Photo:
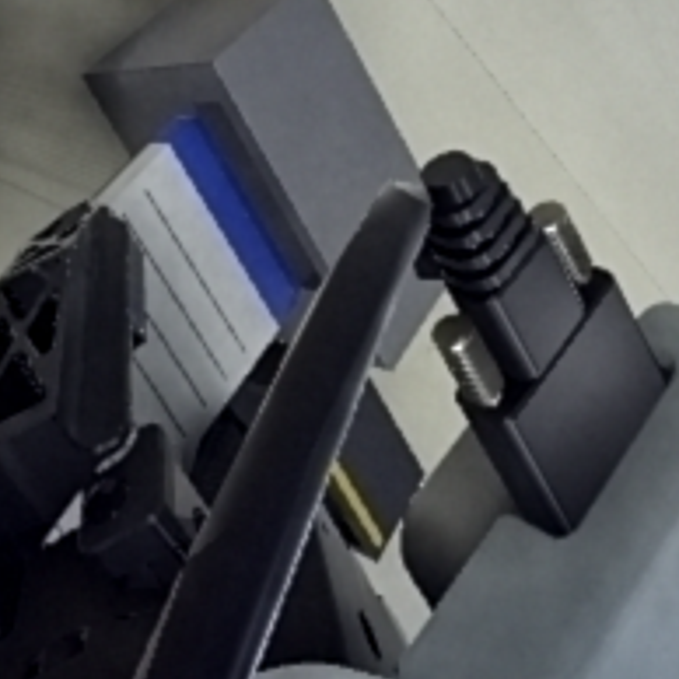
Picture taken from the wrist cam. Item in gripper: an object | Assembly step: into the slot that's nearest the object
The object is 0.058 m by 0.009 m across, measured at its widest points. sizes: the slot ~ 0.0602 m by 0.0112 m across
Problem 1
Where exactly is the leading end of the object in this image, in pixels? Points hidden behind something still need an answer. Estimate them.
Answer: [243, 201]
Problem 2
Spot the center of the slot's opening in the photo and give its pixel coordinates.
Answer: [261, 199]
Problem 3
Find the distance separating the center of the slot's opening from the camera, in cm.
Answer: 23.2 cm
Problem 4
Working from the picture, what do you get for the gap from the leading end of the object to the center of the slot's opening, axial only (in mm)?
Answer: 3
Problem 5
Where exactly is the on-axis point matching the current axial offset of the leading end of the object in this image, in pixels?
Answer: [255, 206]
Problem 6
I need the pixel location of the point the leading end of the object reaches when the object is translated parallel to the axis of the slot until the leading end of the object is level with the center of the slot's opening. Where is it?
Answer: [249, 194]
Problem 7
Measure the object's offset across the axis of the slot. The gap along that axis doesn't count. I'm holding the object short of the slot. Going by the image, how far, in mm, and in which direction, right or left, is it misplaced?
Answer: 3 mm, left
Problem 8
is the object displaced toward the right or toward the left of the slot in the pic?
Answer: toward the left
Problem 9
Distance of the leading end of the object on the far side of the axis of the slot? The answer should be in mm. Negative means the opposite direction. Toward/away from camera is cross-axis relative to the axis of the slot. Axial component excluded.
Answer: 2
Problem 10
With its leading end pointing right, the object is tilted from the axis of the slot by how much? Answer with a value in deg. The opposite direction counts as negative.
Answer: -1.7
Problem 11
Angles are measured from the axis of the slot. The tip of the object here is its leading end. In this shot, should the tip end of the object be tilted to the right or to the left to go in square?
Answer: It should be tilted to the right.
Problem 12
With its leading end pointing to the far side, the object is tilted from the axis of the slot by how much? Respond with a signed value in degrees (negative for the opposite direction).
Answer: 0.6
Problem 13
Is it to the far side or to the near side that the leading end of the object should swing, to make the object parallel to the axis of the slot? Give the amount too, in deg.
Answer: 0.6° to the near side
